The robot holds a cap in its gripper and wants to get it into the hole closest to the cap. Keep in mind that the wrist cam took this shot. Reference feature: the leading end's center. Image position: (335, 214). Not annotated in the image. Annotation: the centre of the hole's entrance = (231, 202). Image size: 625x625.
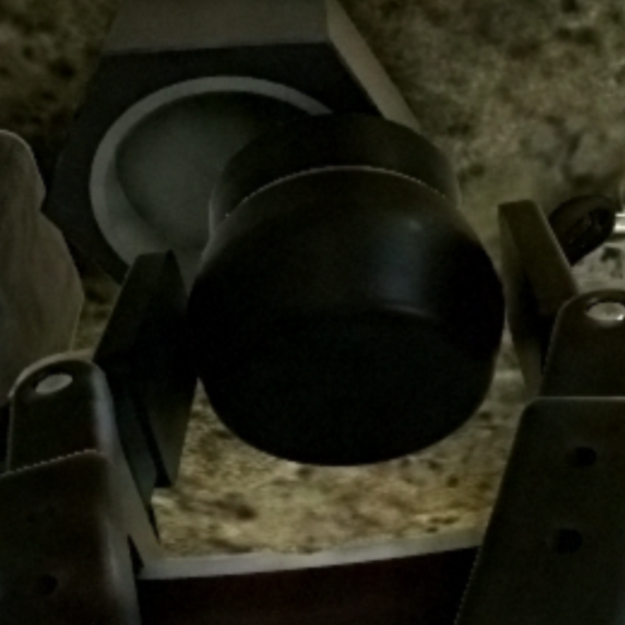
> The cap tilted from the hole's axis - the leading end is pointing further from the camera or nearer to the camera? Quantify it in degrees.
nearer, 4°
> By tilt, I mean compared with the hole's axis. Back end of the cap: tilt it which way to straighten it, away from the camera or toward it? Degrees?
Toward the camera, 4°
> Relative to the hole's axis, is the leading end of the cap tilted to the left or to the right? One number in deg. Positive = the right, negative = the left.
-1
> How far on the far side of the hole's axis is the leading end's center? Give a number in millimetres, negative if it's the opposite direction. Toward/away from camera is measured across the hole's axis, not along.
0.7
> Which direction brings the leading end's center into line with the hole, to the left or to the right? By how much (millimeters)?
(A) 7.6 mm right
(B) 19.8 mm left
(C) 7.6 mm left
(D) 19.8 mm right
B
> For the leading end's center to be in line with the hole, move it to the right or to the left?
left
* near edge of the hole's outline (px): (226, 90)
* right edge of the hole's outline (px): (360, 202)
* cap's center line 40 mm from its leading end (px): (351, 389)
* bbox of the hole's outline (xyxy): [104, 91, 360, 294]
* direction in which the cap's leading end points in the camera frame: [-0.05, -0.69, 0.72]
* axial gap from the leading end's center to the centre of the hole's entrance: 2.8 mm
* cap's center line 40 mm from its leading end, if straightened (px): (348, 380)
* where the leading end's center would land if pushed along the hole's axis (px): (335, 205)
